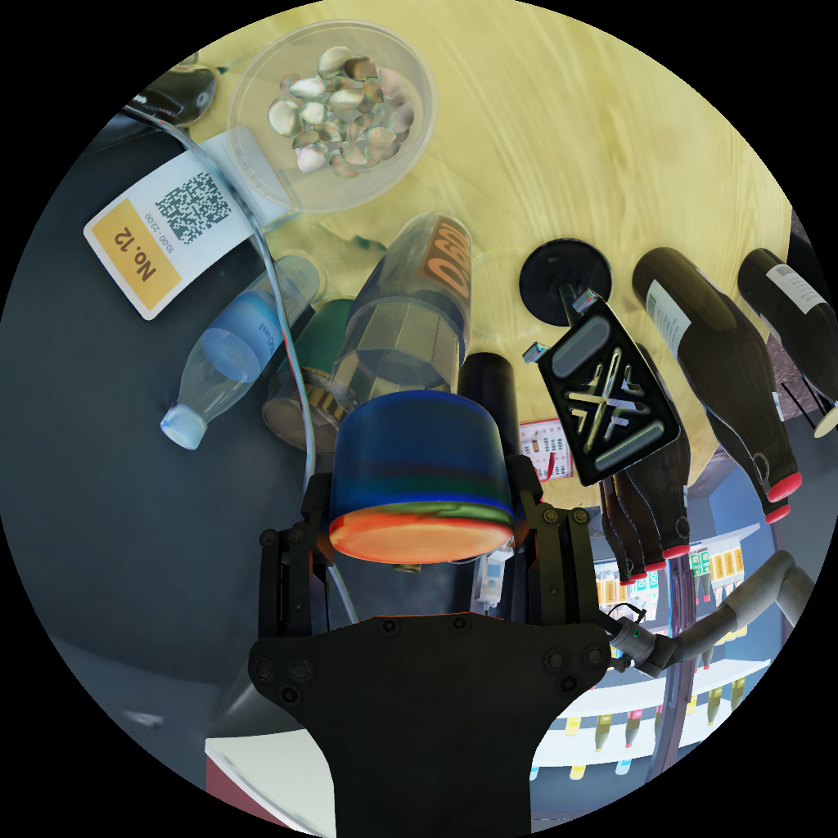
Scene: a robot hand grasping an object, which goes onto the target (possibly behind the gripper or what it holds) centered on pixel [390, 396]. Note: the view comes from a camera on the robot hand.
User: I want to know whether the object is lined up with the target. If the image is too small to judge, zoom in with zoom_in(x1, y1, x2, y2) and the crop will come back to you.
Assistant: zoom_in(260, 220, 600, 560)
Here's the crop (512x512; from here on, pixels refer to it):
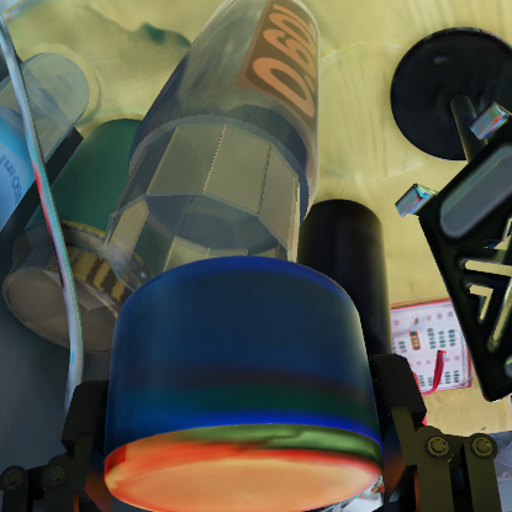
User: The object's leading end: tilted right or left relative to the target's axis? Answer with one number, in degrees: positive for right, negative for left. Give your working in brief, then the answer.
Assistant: Leading end at (237, 339)
30 mm back along its center line: (242, 449)
If it were straight, that would be at (217, 449)
The difference has a component of 23.9 px right
At about 4.4 px/mm, that's 23.9 / 4.4 = 5.4 mm
Its back end leans asin(5.4 / 30) = 10° that way, so its leading end points left
Answer: -10
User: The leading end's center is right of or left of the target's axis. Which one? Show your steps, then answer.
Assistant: Leading end at (237, 339), target at (196, 266)
Gap along the axis ≈ 20.6 mm
Pushed straight on, it lands at (248, 278)
Its miss has a component of 53.4 px right
Scale that way ≈ 3.51 px/mm
Offset = 53.4 / 3.51 = 15.2 mm
Answer: right
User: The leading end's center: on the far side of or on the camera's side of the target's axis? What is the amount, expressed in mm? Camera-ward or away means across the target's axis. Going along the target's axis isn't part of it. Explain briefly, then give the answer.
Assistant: Leading end at (237, 339), target at (196, 266)
Gap along the axis ≈ 20.6 mm
Pushed straight on, it lands at (248, 278)
Its miss has a component of 0.3 px away from the camera
Scale that way ≈ 2.22 px/mm
Offset = 0.3 / 2.22 = 0.1 mm
Answer: 0.1 mm to the far side
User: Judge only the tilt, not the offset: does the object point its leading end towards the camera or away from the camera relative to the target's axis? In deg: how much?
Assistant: 3° away
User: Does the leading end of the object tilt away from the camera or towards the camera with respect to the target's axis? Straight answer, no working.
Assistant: away
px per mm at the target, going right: 3.5
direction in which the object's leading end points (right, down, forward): [-0.04, -0.79, 0.62]
